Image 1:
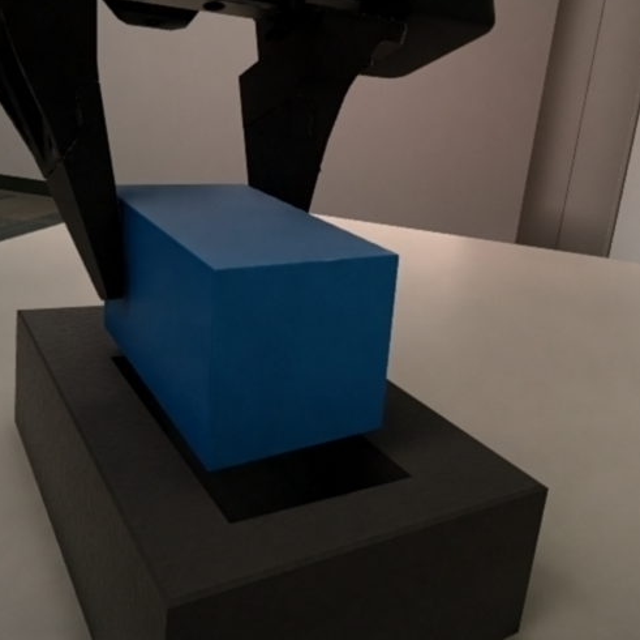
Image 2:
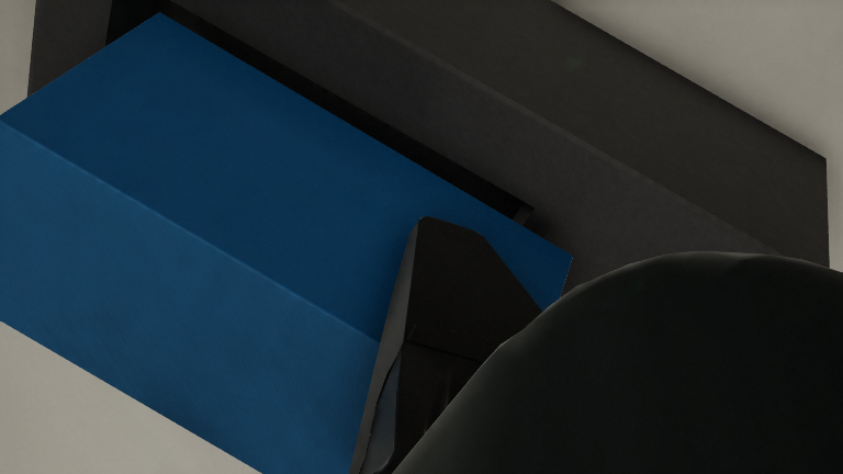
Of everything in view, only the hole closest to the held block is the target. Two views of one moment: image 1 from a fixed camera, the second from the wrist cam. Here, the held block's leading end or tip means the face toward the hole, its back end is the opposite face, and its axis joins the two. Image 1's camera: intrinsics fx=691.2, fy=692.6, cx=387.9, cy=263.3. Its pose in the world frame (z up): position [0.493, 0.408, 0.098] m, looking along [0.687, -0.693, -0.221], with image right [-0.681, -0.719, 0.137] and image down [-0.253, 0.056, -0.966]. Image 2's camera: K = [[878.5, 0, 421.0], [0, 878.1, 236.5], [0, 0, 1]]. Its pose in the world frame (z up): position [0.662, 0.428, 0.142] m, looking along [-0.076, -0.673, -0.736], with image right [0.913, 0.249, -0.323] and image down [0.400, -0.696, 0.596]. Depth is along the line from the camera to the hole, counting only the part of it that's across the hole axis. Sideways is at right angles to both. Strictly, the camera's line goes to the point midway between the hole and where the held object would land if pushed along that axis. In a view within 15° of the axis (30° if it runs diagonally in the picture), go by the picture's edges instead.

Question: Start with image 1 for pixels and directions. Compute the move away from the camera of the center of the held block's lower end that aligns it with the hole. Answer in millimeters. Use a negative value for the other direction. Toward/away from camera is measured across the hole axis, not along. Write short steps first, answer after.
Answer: Image 1: leading end at (226, 371), hole at (243, 410)
Image 2: leading end at (327, 214), hole at (293, 172)
Let g be the gap along the axis, d the offset away from image 1's camera, and s the offset to the right in image 1
s ≈ -4.9 mm
In image 1 it looks 9.1 mm out along the axis: 0.9 g + 0.43 d + 0.01 s = 9.1
In image 2 it looks 9.4 mm across the axis (right is positive): 0.97 d - 0.23 s = 9.4
Solving: g = 6.1 mm, d = 8.5 mm
Final answer: -8.5
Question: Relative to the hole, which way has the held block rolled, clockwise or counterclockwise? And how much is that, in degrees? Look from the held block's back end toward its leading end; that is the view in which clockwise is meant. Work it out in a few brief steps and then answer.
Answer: Across its leading end, its midline runs from (145, 385) to (298, 359)
Matched to the hole, that would run from (146, 386) to (297, 359)
So it's rolled about 1° clockwise
Final answer: 1° clockwise
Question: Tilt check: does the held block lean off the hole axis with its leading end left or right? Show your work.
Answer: Leading end at (226, 371)
30 mm back along its center line: (231, 256)
If it were straight, that would be at (237, 255)
The difference has a component of 6.0 px left
At about 4.27 px/mm, that's 6.0 / 4.27 = 1.4 mm
Its back end leans asin(1.4 / 30) = 3° that way, so its leading end points right
Final answer: Right
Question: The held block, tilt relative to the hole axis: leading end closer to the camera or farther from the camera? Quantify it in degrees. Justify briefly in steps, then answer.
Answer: If it were straight, the held block would be seen about 67° from end-on
It's seen about 65° from end-on
Its back end leans 67 - 65 = 2° closer to the camera, so its leading end points farther from the camera
Final answer: 2° farther
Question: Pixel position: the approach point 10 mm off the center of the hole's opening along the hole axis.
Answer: (247, 371)
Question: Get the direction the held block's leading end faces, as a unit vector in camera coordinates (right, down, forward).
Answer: [-0.10, 0.96, 0.27]
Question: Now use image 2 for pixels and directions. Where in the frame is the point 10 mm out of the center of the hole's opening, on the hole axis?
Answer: (269, 203)
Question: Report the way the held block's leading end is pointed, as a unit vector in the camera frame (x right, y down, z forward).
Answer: [0.31, -0.55, 0.77]
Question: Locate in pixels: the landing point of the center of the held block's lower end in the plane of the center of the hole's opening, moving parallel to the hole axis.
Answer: (340, 195)
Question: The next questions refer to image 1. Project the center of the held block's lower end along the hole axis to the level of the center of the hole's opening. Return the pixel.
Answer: (224, 394)
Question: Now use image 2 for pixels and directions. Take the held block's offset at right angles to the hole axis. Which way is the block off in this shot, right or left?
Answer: It's off to the right.
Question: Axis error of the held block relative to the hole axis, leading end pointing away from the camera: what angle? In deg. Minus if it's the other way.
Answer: 3
